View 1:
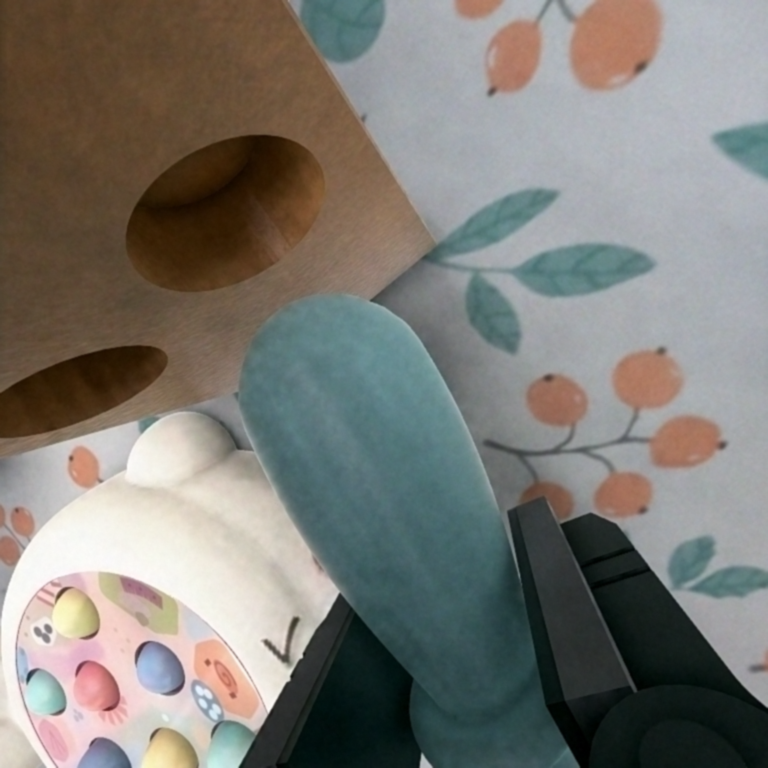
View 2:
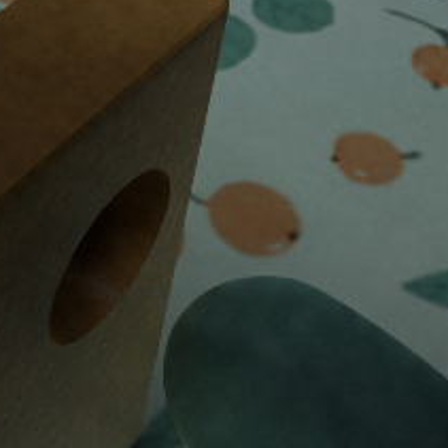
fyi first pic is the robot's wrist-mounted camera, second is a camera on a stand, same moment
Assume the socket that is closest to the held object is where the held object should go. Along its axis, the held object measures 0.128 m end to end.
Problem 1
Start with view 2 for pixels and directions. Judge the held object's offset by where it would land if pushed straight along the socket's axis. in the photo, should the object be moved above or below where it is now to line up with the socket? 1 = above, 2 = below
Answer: 1

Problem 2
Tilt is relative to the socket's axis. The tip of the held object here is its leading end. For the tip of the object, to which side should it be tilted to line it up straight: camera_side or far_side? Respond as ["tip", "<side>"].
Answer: ["tip", "camera_side"]

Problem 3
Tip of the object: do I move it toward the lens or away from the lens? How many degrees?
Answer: Toward the lens, 6°

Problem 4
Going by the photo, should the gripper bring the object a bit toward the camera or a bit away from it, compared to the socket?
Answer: A bit toward the camera, 1 mm.

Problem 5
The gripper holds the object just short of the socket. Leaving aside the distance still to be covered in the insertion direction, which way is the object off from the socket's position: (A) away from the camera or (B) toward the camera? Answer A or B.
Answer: A

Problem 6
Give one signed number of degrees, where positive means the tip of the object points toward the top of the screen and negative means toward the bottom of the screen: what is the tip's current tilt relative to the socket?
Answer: 3

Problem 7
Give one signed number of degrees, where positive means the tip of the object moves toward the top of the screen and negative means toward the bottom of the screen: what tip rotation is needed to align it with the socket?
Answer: -3

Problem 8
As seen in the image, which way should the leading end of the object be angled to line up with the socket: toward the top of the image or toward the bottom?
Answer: bottom
